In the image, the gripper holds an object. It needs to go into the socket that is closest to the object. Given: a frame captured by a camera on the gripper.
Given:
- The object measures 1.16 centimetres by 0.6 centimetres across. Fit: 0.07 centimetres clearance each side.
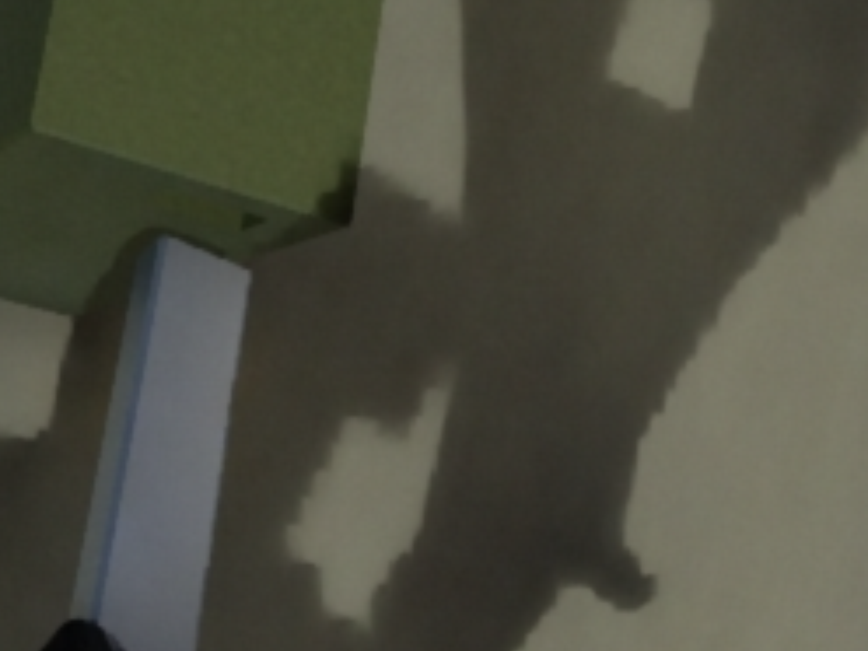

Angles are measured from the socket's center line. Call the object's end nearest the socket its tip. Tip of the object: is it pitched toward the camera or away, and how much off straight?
Away, 19°

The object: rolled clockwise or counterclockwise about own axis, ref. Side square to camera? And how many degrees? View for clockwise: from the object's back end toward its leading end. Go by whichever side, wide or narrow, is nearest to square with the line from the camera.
clockwise, 23°

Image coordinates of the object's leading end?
(196, 265)

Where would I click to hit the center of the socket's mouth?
(206, 210)

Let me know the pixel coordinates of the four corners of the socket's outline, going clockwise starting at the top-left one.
(140, 201), (169, 188), (271, 219), (240, 231)

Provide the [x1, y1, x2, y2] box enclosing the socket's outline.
[140, 188, 271, 231]

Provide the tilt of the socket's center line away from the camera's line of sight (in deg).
74°

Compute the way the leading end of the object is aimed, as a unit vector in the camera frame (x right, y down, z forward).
[0.15, -0.84, 0.52]

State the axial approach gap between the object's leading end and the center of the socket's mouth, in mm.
6 mm
